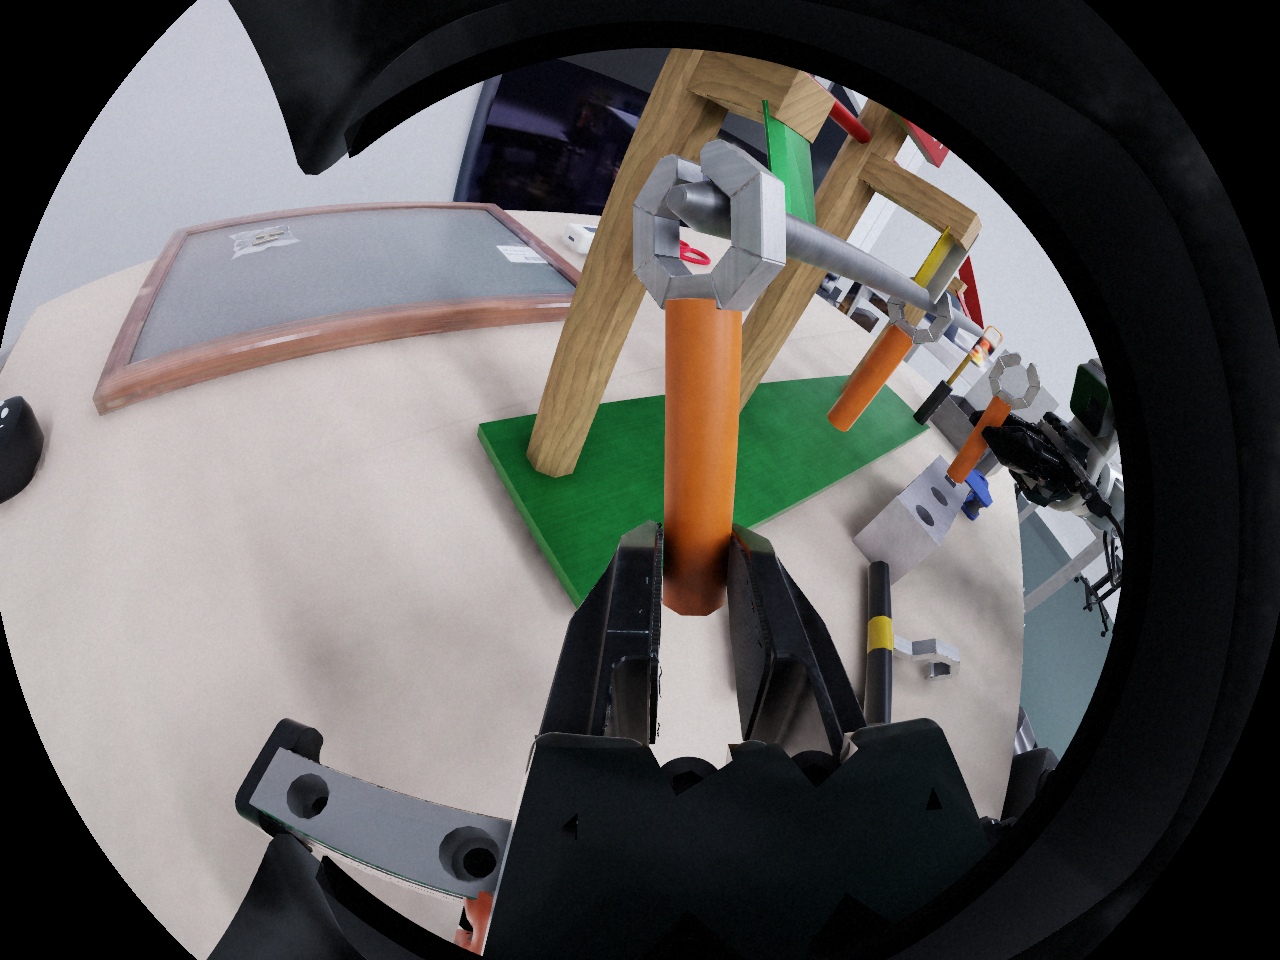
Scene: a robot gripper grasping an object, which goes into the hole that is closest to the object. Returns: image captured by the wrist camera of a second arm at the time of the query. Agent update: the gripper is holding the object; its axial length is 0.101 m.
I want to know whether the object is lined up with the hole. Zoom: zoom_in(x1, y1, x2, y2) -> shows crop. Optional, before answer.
zoom_in(900, 420, 1010, 530)
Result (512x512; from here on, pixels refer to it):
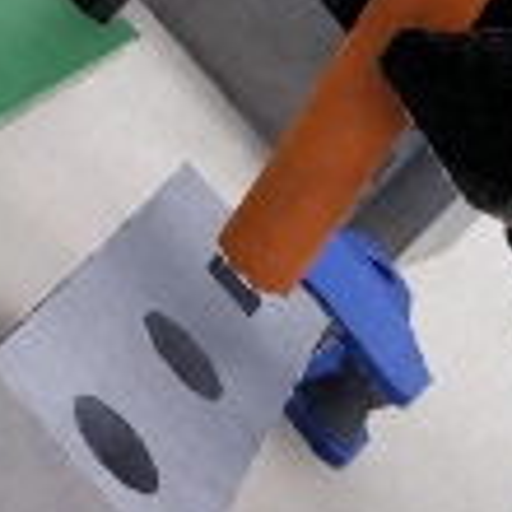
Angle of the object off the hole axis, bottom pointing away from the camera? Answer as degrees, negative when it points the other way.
10
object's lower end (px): (256, 262)
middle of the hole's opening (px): (183, 355)
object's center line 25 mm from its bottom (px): (338, 141)
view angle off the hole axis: 71°
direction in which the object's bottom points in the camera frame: [-0.14, 0.72, 0.68]
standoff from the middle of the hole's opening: 18.2 mm
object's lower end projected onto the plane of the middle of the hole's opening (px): (180, 339)
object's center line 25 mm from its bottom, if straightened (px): (361, 152)
